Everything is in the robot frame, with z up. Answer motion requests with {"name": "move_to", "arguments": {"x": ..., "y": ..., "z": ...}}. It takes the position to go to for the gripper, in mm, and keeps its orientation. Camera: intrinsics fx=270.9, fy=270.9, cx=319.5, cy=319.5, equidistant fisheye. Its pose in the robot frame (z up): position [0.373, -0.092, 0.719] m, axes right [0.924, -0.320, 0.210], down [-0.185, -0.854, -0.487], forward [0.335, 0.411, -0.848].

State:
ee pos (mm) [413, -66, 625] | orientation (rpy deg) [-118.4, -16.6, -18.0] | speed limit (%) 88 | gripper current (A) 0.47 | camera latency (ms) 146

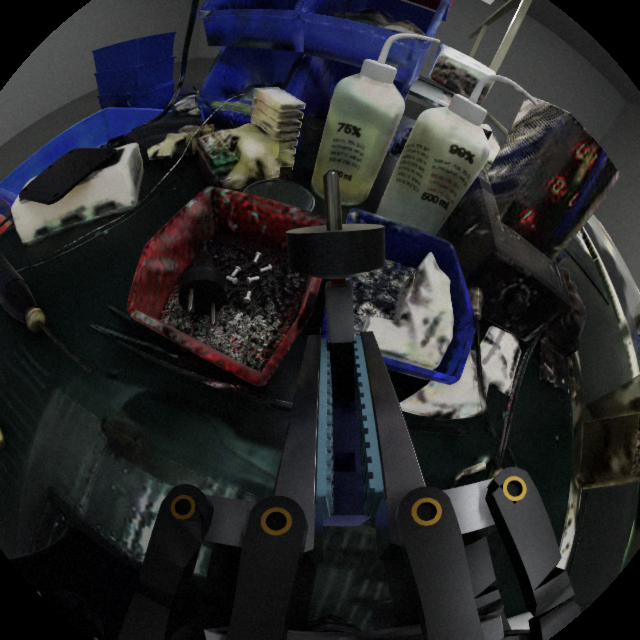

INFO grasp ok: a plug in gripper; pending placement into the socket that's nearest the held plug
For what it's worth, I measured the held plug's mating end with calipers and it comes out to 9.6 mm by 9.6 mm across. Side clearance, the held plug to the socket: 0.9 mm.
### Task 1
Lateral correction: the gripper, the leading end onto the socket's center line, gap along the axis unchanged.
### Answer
{"name": "move_to", "arguments": {"x": 414, "y": -64, "z": 624}}
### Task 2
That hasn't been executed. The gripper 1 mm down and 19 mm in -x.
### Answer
{"name": "move_to", "arguments": {"x": 394, "y": -66, "z": 624}}
